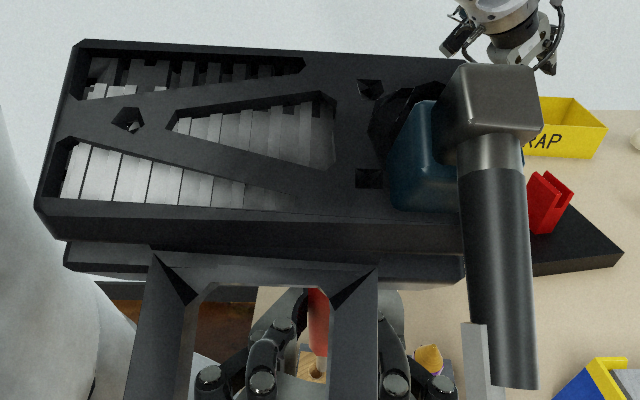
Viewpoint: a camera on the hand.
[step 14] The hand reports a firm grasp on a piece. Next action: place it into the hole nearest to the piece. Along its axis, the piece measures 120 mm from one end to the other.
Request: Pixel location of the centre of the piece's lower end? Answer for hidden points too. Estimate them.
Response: (322, 366)

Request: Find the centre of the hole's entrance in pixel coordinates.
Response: (316, 370)

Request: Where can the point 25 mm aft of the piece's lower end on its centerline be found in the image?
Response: (322, 352)

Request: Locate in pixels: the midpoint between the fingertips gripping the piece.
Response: (324, 286)

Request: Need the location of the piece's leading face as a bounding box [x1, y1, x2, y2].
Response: [316, 360, 327, 372]

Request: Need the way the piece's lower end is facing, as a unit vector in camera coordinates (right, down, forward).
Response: [-0.01, 0.72, 0.70]

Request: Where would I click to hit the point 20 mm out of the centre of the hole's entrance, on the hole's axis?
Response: (316, 358)

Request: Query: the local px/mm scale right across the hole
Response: 1.3

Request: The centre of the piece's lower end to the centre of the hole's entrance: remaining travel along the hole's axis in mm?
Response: 25 mm

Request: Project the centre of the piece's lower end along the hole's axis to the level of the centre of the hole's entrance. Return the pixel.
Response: (321, 381)

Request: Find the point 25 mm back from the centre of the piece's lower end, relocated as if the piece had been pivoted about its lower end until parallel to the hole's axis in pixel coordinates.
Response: (322, 349)

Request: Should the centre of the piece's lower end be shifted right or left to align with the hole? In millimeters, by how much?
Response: left, 4 mm

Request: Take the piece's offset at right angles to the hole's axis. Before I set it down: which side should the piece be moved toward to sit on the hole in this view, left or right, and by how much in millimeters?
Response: Left, 4 millimeters

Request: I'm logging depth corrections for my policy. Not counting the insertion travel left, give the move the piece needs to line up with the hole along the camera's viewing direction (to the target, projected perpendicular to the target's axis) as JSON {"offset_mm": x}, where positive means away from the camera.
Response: {"offset_mm": 8}

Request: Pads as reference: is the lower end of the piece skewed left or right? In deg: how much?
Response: right, 1°

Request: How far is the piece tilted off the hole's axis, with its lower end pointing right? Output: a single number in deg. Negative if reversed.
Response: 0

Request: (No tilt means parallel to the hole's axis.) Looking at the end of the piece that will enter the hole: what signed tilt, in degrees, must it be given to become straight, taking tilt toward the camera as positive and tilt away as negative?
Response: 5°

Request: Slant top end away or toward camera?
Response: away
